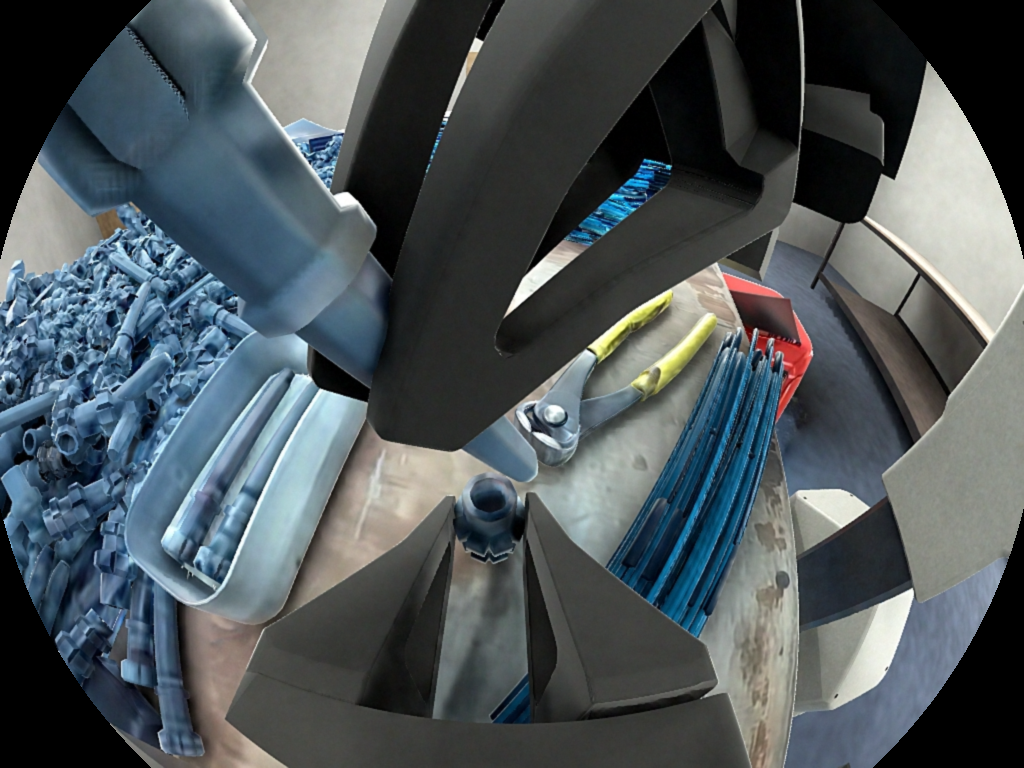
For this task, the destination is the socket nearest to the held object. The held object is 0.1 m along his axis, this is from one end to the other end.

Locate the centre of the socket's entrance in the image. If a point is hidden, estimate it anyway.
(489, 494)
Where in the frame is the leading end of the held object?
(525, 469)
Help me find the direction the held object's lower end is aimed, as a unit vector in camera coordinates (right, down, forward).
[0.30, 0.44, 0.85]
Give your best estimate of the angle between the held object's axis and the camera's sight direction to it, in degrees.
20°
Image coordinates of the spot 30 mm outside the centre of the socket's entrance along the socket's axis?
(491, 430)
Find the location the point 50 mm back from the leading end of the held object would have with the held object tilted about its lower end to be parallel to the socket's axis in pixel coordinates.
(554, 303)
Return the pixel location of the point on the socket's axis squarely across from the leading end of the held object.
(489, 479)
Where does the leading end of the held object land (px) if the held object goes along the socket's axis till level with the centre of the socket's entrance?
(522, 484)
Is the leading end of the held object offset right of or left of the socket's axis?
right
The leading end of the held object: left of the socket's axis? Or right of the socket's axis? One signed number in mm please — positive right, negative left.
8.6
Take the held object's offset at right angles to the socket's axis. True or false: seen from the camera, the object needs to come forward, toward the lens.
True
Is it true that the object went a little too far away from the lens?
Yes
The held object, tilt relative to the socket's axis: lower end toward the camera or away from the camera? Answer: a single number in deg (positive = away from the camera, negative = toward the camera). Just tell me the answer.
18
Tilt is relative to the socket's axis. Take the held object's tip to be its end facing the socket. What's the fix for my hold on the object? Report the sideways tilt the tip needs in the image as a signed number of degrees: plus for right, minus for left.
-19°
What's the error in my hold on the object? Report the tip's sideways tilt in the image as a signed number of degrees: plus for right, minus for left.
19°
